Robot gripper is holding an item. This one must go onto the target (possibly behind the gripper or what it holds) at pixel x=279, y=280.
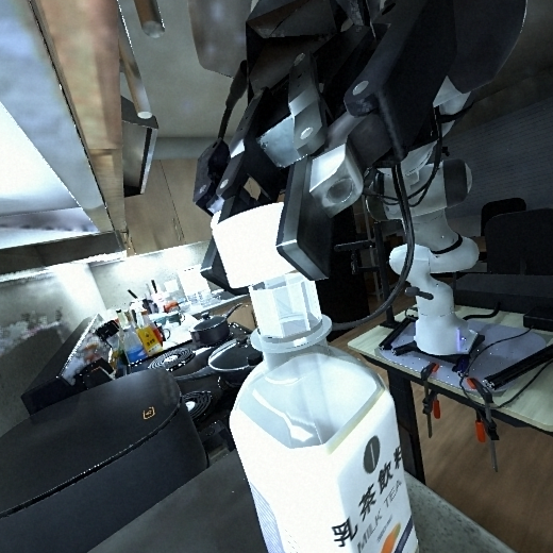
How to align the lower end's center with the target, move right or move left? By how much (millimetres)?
1.9 mm right
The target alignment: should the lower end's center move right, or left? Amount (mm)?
1.9 mm right
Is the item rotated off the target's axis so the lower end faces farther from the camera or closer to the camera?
closer
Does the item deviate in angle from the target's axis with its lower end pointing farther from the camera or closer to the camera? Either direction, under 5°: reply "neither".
neither
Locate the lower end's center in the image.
[272, 273]
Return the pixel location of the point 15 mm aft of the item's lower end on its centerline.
[259, 234]
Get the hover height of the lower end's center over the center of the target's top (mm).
4.2
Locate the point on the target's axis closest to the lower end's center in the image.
[277, 270]
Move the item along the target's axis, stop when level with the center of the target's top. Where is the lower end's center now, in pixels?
[275, 284]
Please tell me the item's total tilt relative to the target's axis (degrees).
6
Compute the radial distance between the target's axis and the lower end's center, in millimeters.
4.7
